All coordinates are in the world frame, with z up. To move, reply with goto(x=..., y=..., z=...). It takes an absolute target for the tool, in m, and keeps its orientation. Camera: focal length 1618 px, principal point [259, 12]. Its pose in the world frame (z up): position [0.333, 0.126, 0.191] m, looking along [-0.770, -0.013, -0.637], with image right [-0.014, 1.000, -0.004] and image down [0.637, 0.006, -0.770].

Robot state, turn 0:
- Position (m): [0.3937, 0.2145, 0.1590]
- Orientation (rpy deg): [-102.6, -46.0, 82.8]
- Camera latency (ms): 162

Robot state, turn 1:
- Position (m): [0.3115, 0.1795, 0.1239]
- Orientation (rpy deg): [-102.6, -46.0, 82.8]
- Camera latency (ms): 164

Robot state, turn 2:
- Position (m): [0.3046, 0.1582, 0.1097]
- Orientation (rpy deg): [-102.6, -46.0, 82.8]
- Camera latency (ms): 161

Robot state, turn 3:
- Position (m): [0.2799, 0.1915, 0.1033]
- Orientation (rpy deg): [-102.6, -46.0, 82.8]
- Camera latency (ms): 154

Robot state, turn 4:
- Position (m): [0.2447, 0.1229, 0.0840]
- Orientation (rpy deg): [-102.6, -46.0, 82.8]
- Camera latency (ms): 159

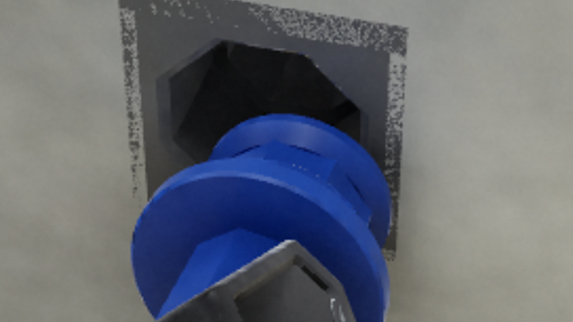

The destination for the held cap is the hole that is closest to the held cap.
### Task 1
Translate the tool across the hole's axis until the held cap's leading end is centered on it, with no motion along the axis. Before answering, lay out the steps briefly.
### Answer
Now at [0.2447, 0.1229, 0.0840]
Move by [-0.0015, -0.0047, 0.0032]
x: 0.2447 - 0.0015 = 0.2432
y: 0.1229 - 0.0047 = 0.1182
z: 0.0840 + 0.0032 = 0.0872
Answer: goto(x=0.2432, y=0.1182, z=0.0872)
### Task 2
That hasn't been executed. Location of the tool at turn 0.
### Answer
[0.3937, 0.2145, 0.1590]
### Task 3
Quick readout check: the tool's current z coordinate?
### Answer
0.0840 m
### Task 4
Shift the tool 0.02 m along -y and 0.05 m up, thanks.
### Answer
goto(x=0.2447, y=0.1029, z=0.1340)
